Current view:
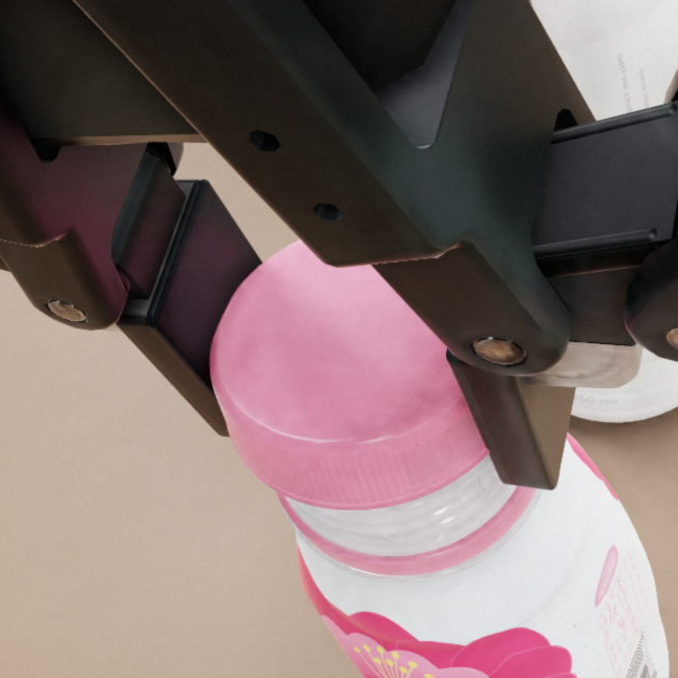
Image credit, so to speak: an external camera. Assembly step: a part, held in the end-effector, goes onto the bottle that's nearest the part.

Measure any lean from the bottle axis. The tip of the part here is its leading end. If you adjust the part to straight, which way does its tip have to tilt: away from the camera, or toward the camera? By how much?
Away from the camera, 7 degrees

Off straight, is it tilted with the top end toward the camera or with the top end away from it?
Top away

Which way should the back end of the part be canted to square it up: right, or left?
It should be canted left.

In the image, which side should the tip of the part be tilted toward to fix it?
Right
